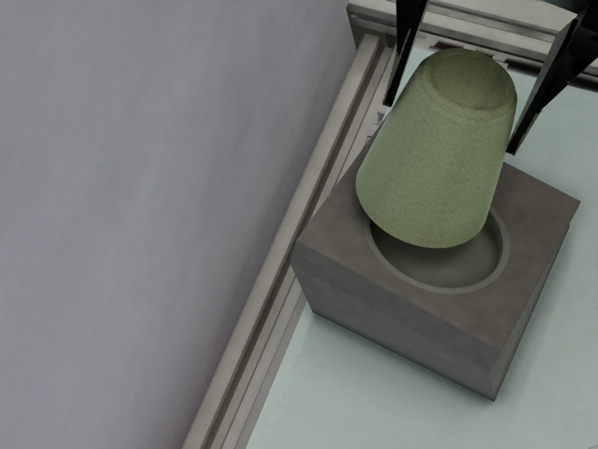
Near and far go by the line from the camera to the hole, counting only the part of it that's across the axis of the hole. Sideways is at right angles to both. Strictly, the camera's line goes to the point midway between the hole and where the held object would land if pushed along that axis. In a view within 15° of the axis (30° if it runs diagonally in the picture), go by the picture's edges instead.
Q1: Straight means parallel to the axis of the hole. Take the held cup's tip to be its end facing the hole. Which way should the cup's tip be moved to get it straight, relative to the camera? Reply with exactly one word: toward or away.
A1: away
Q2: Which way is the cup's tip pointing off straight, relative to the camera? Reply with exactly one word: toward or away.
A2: toward
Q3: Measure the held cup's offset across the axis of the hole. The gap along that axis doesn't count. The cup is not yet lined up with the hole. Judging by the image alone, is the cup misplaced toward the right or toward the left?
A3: Toward the left
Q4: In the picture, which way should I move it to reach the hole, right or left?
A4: right
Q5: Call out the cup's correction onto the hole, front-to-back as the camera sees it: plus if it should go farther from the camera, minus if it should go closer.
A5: -11.8 mm
